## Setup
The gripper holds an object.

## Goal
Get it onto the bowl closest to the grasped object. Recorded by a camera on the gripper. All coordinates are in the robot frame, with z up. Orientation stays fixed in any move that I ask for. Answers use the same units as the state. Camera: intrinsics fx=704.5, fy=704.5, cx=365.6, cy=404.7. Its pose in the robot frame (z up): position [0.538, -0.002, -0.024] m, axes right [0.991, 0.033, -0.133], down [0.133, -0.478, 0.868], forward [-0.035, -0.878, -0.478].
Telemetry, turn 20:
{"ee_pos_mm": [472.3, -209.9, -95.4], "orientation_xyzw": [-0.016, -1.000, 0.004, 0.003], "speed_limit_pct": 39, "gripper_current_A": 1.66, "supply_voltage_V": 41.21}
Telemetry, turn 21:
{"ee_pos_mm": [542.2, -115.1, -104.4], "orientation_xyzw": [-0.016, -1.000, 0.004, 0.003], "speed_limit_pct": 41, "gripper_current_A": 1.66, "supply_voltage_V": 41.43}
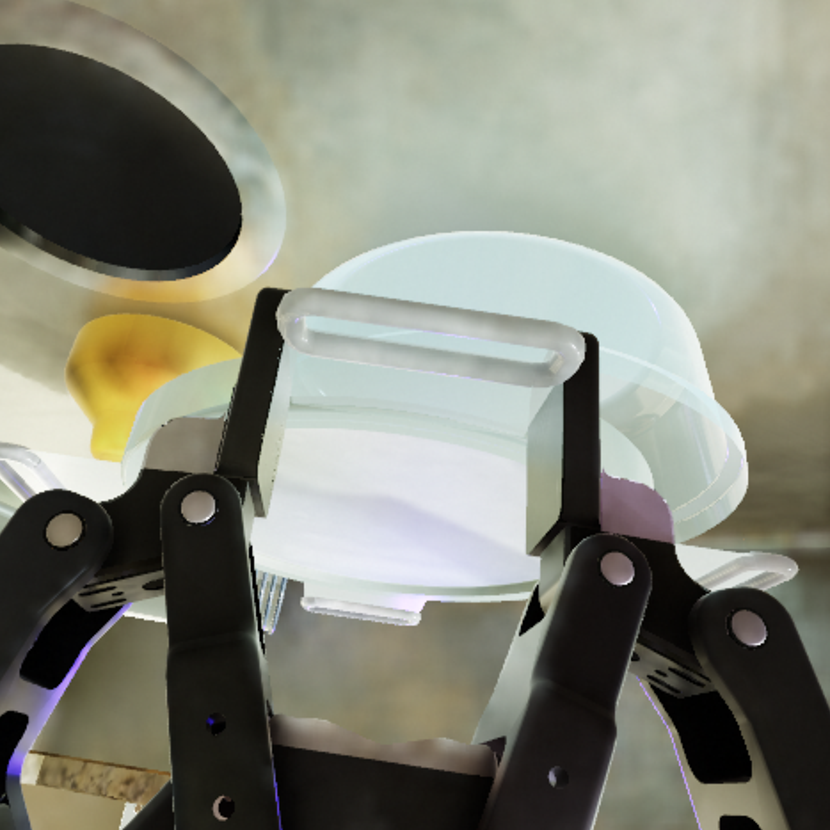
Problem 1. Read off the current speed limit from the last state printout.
41%

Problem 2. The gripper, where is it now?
[542.2, -115.1, -104.4]

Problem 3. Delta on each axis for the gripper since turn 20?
[69.9, 94.8, -9.0]
